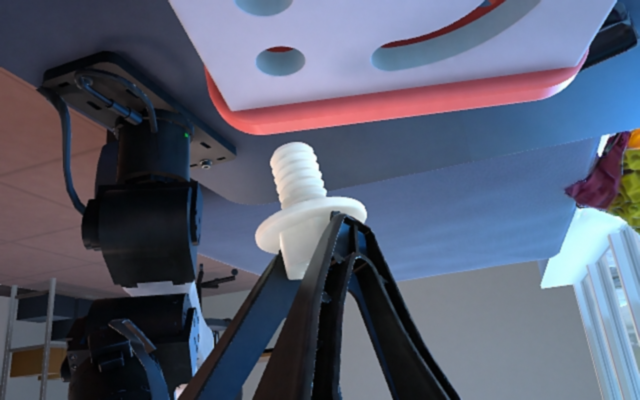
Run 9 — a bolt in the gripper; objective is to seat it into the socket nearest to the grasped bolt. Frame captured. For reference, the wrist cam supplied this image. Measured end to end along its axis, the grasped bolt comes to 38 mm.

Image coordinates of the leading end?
[291, 151]
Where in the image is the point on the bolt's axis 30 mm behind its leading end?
[315, 239]
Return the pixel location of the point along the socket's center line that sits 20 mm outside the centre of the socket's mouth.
[284, 118]
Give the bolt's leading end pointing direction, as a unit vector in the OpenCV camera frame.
[-0.25, -0.88, 0.41]
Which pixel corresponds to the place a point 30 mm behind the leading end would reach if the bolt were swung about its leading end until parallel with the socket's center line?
[298, 244]
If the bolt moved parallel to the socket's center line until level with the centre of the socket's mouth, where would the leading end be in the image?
[285, 77]
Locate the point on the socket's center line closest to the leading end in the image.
[286, 138]
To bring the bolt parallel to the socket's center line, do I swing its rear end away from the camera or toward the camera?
Away
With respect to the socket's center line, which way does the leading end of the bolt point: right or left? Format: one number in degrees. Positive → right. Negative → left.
-9
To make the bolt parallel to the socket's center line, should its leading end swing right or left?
Right
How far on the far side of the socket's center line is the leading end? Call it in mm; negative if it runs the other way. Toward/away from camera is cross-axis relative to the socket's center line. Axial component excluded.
9
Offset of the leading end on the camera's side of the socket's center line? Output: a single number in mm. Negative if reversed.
-9
